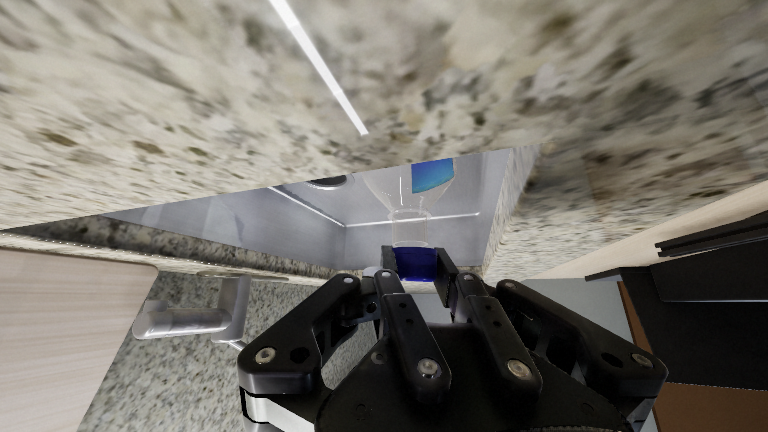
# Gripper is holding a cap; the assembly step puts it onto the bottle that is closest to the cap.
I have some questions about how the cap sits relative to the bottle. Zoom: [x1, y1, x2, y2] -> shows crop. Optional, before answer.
[360, 200, 460, 300]
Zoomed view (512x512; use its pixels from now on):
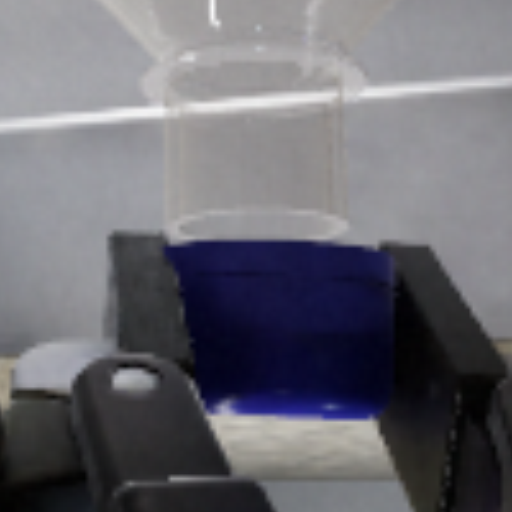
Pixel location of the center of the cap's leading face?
(274, 253)
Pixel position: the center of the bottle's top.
(256, 228)
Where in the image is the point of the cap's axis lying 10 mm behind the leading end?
(273, 334)
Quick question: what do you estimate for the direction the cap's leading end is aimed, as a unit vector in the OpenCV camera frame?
[0.04, -0.97, 0.24]
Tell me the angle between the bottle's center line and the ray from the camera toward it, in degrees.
78
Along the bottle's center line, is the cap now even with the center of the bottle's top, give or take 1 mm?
no
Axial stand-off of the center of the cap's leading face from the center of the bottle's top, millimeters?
6.2 mm
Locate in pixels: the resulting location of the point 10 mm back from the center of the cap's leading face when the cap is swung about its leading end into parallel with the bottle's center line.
(276, 333)
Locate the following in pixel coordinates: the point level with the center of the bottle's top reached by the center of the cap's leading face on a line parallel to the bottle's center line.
(272, 206)
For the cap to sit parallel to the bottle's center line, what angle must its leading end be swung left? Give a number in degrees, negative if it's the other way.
2
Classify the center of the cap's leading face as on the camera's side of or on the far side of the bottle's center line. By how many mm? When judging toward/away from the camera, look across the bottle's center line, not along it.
Hard to tell from this view: somewhere between 18.0 mm to the camera's side and 3.0 mm to the camera's side. A closer look or another angle would help.
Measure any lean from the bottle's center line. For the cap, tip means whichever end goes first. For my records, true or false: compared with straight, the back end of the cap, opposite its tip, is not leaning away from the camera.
False
